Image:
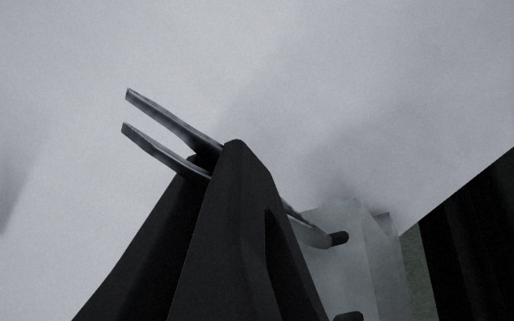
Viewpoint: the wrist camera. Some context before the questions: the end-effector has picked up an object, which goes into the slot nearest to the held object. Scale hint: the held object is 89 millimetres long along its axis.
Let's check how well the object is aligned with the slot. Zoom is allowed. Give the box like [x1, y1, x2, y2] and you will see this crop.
[270, 210, 370, 310]
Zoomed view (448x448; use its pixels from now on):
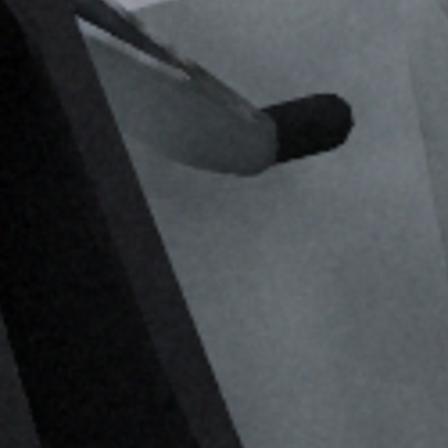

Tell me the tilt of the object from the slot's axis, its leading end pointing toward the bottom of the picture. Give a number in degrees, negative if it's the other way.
-2

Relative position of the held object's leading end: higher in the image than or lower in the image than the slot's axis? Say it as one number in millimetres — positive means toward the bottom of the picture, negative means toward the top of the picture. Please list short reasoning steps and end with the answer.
Leading end at [253, 163], slot at [289, 130]
Gap along the axis ≈ 1.0 mm
Pushed straight in, it lands at [258, 167]
Its miss has a component of 32.2 px toward the bottom of the picture
Scale that way ≈ 15.17 px/mm
Offset = 32.2 / 15.17 = 2.1 mm
Final answer: 2.1

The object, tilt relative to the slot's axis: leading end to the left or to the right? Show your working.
Leading end at [253, 163]
20 mm back along its center line: [124, 75]
If it were straight, that would be at [139, 61]
The difference has a component of 15.8 px to the left
At about 16.58 px/mm, that's 15.8 / 16.58 = 1.0 mm
Its back end leans asin(1.0 / 20) = 3° that way, so its leading end points to the right
Final answer: right

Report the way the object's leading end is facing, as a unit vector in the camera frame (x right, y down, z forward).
[0.46, 0.37, 0.80]
